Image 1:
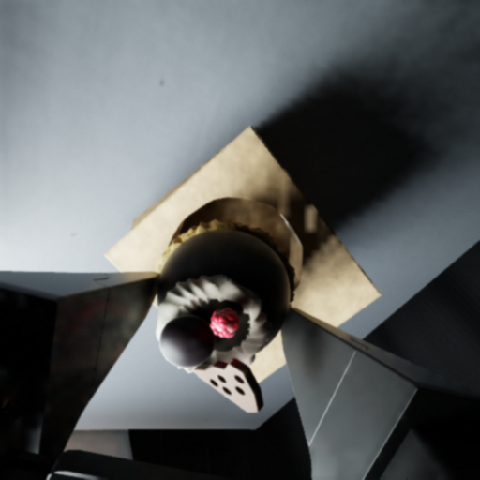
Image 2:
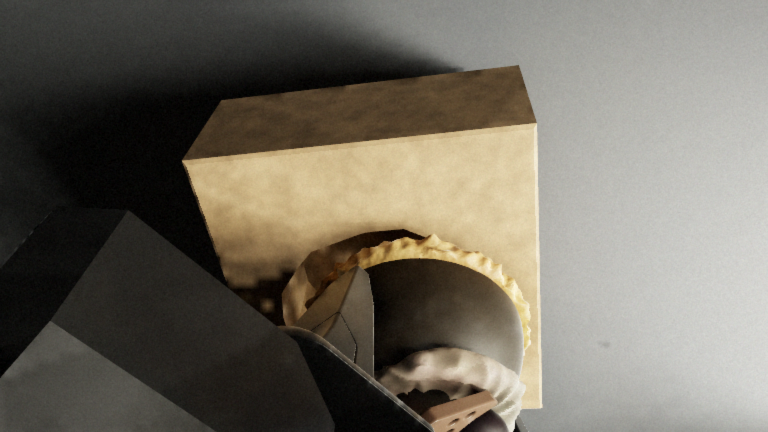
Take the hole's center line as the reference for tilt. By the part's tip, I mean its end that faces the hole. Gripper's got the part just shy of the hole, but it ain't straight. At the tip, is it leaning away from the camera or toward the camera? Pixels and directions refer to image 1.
Toward
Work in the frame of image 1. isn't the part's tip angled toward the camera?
yes
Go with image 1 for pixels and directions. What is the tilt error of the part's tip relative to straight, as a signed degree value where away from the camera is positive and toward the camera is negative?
-2°
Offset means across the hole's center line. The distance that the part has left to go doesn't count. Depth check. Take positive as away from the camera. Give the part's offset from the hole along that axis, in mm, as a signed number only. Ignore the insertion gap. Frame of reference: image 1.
+8.1
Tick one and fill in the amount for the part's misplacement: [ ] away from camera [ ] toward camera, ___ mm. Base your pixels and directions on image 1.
Away from camera, 8.1 mm
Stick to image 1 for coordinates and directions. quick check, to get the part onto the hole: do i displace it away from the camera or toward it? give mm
toward the camera, 8.1 mm
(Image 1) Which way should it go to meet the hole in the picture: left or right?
Right
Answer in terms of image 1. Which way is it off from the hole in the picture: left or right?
Left
